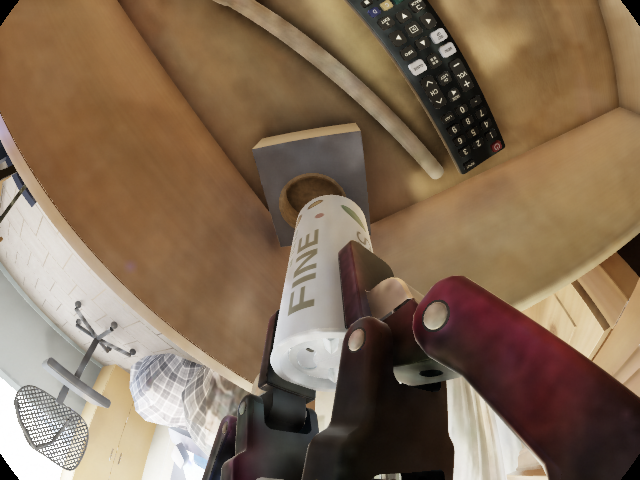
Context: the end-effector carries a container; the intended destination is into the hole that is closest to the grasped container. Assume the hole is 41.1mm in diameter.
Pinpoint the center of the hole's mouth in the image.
(312, 205)
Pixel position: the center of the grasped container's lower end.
(331, 225)
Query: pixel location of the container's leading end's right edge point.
(364, 226)
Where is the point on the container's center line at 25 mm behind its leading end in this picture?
(331, 249)
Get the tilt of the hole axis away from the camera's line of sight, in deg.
27
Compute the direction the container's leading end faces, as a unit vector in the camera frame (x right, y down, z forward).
[0.03, -0.55, 0.84]
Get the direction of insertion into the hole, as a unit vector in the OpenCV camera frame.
[0.02, -0.57, 0.82]
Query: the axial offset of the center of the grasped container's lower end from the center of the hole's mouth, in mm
23
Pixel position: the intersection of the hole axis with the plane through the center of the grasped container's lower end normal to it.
(311, 223)
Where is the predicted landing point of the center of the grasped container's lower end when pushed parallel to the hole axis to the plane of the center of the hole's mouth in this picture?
(330, 206)
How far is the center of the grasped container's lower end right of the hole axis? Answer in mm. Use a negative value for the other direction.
12
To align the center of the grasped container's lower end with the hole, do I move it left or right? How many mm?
12 mm left
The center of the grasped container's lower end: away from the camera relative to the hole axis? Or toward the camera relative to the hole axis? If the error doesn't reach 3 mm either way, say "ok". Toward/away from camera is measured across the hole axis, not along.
ok
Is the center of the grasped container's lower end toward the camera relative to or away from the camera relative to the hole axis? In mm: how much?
1 mm away
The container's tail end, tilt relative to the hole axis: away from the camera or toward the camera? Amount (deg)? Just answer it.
1 degree toward
